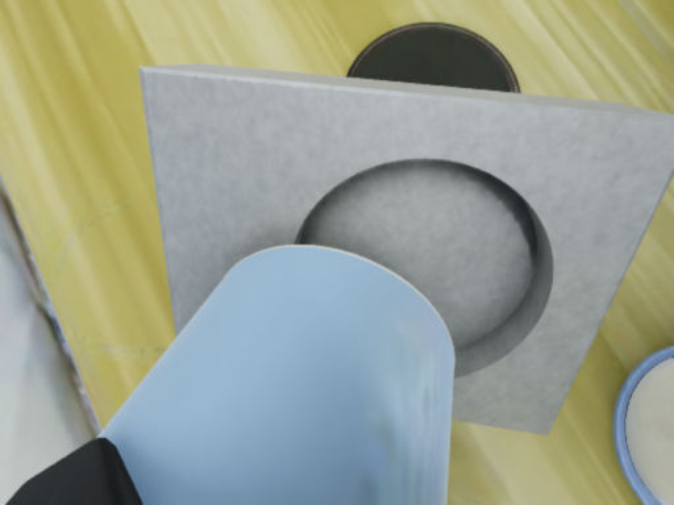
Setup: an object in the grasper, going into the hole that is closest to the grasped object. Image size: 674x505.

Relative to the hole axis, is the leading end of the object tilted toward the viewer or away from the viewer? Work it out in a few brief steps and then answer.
If it were straight, the object would be seen about 41° from end-on
It's seen about 51° from end-on
Its rear end leans 51 - 41 = 10° away from the viewer, so its leading end points toward the viewer
Answer: Toward
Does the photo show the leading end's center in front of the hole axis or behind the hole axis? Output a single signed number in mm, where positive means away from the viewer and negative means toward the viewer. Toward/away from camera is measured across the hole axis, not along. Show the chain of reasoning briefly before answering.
Leading end at (328, 344), hole at (414, 286)
Gap along the axis ≈ 8.3 mm
Pushed straight in, it lands at (331, 328)
Its miss has a component of 51.0 px away from the viewer
Scale that way ≈ 2.46 px/mm
Offset = 51.0 / 2.46 = 20.7 mm
Answer: 20.7
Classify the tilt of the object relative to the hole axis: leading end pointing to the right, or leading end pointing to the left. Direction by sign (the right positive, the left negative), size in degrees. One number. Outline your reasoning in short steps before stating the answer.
Leading end at (328, 344)
30 mm back along its center line: (296, 425)
If it were straight, that would be at (311, 417)
The difference has a component of 14.9 px to the left
At about 3.68 px/mm, that's 14.9 / 3.68 = 4.0 mm
Its rear end leans asin(4.0 / 30) = 8° that way, so its leading end points to the right
Answer: 8
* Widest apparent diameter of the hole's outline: 264 px
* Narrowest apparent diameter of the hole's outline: 223 px
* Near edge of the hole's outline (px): (434, 158)
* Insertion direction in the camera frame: [0.13, -0.45, 0.88]
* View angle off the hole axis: 31°
